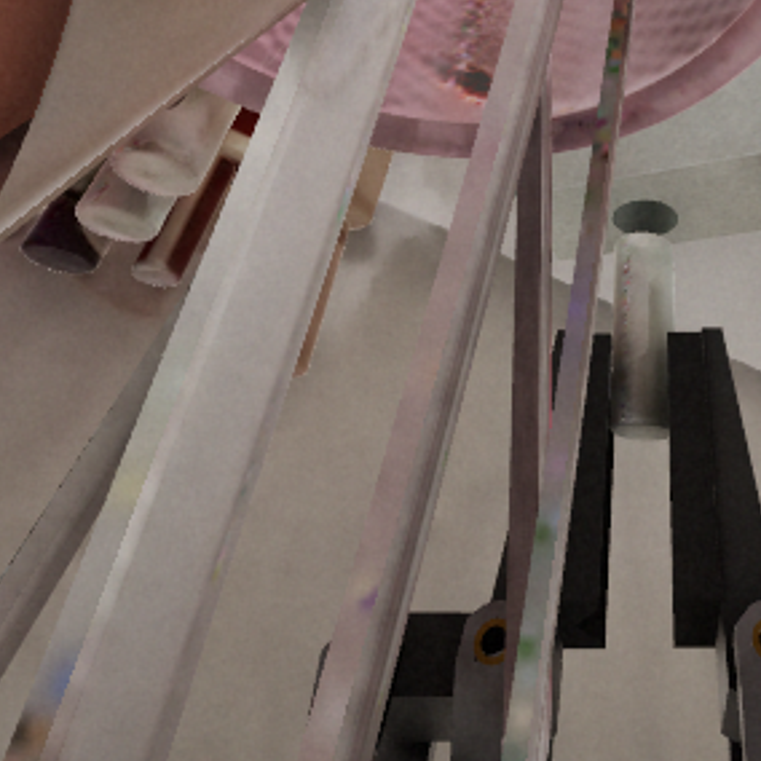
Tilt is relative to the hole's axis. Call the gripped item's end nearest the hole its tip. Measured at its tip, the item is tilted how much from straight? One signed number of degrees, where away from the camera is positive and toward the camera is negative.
-2°
